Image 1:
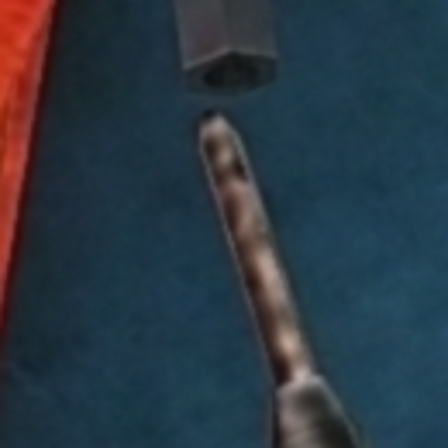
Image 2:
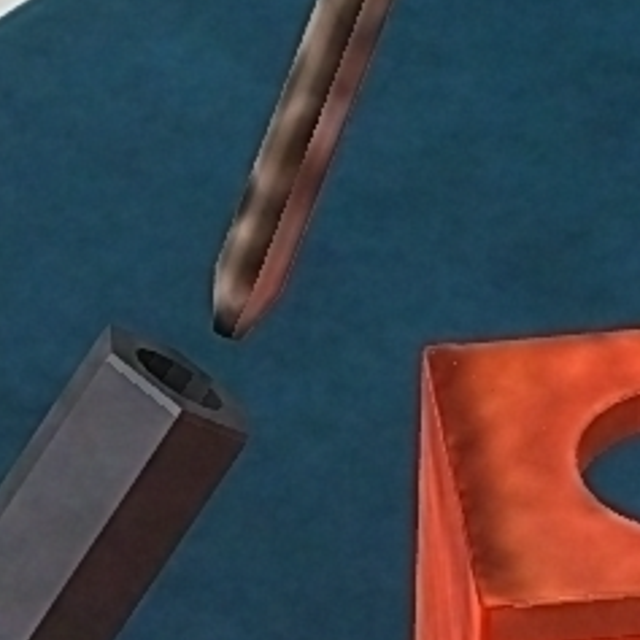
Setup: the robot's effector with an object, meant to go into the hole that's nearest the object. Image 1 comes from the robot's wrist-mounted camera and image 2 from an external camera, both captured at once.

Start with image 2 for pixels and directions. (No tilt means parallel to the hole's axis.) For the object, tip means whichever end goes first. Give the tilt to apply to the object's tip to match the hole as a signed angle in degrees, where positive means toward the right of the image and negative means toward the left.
-12°

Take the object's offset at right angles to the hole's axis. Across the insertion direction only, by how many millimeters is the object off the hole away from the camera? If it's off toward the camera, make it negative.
-3 mm

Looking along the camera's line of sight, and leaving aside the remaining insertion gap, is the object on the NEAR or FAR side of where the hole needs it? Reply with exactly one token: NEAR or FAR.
NEAR

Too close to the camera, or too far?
Too close.

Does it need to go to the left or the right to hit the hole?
left

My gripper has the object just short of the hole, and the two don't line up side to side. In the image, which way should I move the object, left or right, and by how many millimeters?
Left, 1 mm
